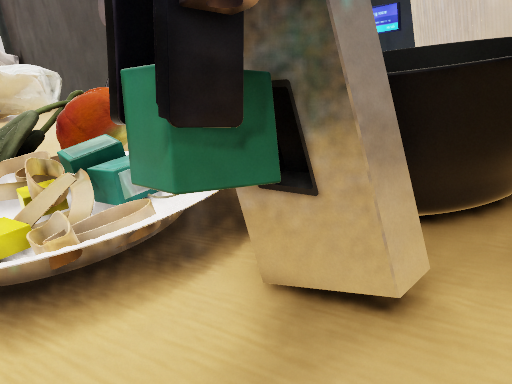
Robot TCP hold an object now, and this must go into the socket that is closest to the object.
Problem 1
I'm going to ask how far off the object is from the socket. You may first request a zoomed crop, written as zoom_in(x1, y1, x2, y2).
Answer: zoom_in(140, 0, 430, 290)
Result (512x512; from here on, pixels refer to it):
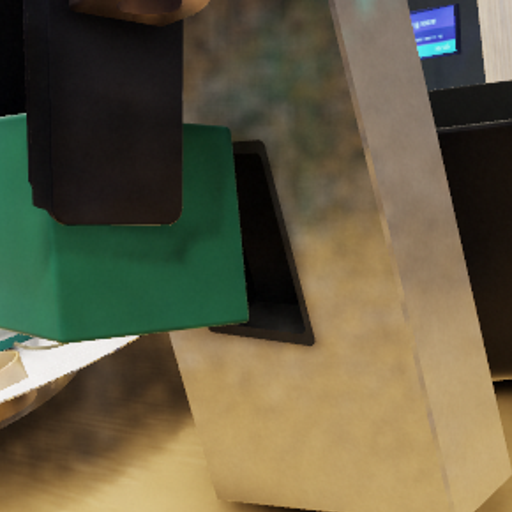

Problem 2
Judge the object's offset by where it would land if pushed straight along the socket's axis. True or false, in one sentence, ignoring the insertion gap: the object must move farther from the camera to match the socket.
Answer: True, it must move farther from the camera.

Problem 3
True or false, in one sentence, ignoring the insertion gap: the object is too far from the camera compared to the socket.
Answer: False, it is not too far from the camera.

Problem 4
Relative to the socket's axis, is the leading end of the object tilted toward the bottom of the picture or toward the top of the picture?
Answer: Down

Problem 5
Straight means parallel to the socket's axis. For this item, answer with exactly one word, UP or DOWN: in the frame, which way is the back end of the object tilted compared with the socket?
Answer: UP

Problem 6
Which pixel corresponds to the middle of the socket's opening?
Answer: (233, 243)

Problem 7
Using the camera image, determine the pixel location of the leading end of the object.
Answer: (196, 223)

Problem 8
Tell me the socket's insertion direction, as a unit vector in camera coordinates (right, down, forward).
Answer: [0.68, -0.31, 0.67]

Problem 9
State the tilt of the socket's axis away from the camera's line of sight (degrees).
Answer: 44 degrees

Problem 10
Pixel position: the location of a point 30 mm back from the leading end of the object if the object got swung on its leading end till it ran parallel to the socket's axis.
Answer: (52, 268)

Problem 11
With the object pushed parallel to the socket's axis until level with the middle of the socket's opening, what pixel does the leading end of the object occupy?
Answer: (238, 210)
